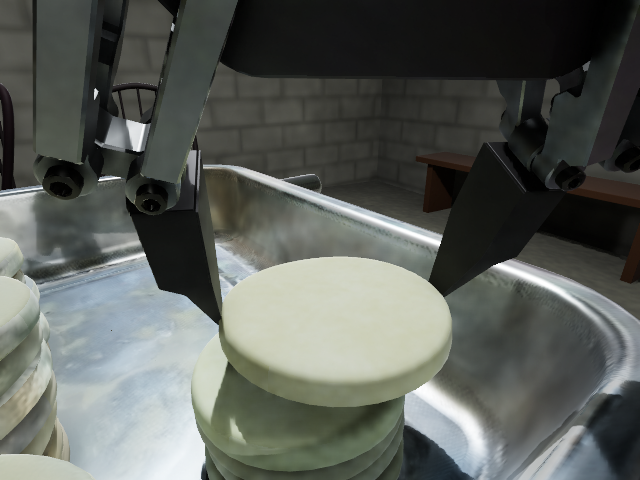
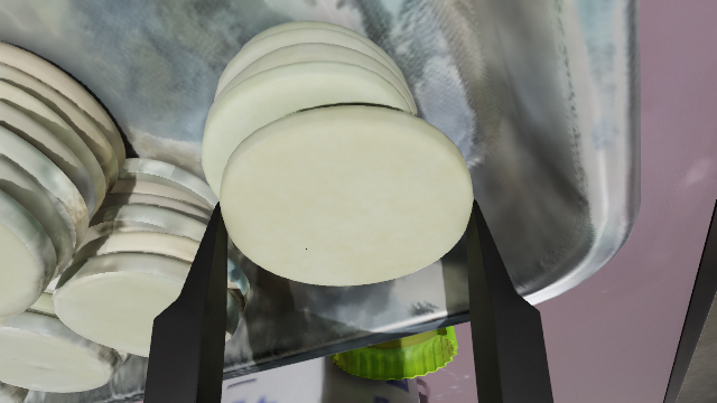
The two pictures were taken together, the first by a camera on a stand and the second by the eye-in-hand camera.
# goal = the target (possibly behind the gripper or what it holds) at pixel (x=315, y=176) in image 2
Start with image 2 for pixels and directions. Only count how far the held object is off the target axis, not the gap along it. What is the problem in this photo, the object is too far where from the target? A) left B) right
B
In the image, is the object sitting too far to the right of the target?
Yes
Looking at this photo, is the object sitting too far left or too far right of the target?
It's sitting too far right.
